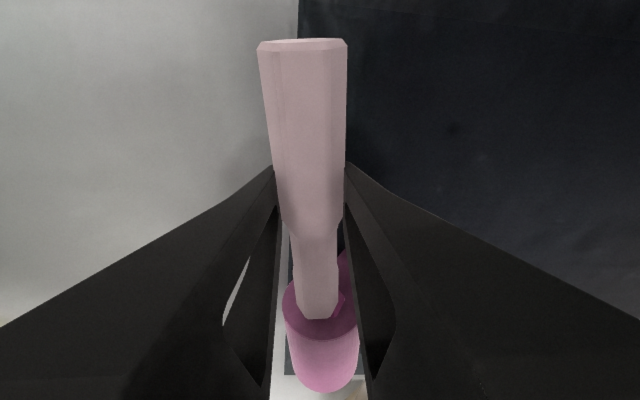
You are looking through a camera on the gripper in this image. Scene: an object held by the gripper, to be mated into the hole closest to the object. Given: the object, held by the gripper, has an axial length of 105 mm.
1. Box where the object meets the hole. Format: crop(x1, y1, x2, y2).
crop(240, 180, 440, 380)
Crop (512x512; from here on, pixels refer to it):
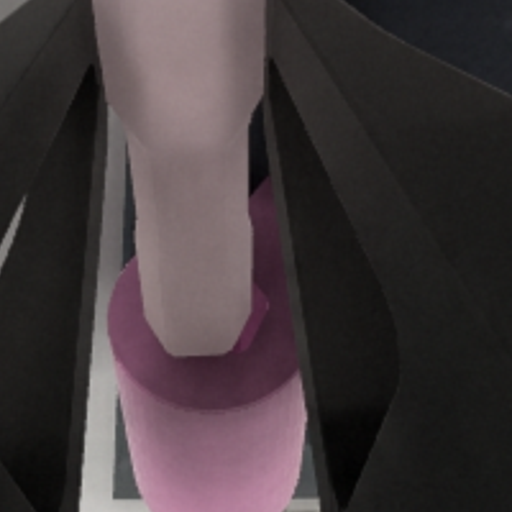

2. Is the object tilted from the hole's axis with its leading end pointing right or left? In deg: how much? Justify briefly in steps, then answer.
Leading end at x=198, y=314
50 mm back along its center line: x=185, y=95
If it were straight, that would be at x=187, y=102
The difference has a component of 1.8 px left
At about 7.17 px/mm, that's 1.8 / 7.17 = 0.3 mm
Its back end leans asin(0.3 / 50) = 0° that way
Answer: 0 deg

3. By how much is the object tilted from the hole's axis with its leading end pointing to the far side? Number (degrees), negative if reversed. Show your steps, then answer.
If it were straight, the object would be seen about 33° from end-on
It's seen about 35° from end-on
Its back end leans 35 - 33 = 2° to the far side, so its leading end points to the near side
Answer: -2

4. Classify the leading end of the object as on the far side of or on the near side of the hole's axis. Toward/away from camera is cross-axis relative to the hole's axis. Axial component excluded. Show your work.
Leading end at x=198, y=314, hole at x=211, y=305
Gap along the axis ≈ 2.2 mm
Pushed straight in, it lands at x=198, y=321
Its miss has a component of 15.5 px to the near side
Scale that way ≈ 4.83 px/mm
Offset = 15.5 / 4.83 = 3.2 mm
Answer: near side
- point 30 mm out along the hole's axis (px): x=208, y=194
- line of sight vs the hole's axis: 34 deg
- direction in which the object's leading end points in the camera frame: [0.03, 0.83, 0.55]
